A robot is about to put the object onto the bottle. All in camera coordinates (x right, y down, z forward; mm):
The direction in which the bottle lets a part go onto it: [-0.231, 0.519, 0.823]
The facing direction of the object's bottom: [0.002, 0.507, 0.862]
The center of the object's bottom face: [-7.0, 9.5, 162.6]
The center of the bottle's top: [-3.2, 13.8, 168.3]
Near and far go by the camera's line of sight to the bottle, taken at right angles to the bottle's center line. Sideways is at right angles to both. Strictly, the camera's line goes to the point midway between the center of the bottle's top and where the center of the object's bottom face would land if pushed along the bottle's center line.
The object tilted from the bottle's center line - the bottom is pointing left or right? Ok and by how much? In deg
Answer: Right, 12 degrees
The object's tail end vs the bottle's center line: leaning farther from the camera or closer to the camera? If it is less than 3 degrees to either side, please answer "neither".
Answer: Closer
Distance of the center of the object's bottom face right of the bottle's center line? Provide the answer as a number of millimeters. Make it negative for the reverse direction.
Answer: -5.2
